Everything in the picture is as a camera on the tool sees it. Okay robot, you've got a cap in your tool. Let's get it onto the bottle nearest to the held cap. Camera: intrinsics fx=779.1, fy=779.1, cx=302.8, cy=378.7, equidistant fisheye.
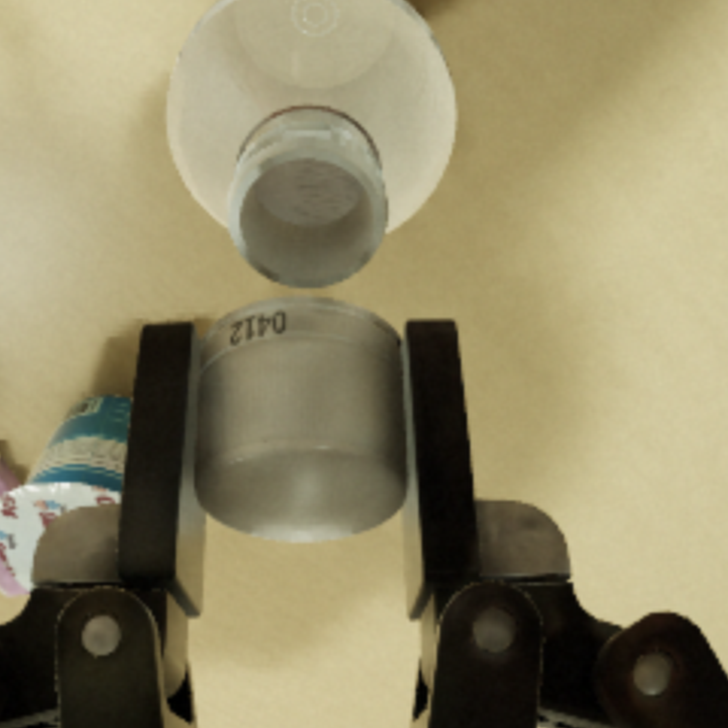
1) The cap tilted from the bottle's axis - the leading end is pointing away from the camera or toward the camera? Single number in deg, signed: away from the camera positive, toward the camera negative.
-18
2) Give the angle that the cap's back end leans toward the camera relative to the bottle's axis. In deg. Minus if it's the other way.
-18
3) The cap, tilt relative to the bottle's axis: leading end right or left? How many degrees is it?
1 deg left
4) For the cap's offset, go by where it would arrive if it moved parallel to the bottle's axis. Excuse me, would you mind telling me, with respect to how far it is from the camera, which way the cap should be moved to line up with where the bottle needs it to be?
Nearer the camera
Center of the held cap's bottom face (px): [301, 363]
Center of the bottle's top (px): [307, 221]
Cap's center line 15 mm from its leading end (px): [301, 449]
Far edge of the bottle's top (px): [304, 289]
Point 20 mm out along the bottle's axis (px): [304, 282]
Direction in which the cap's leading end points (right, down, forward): [0.00, -0.82, 0.57]
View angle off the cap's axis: 54 deg
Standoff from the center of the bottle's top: 17.5 mm
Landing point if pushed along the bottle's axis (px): [304, 304]
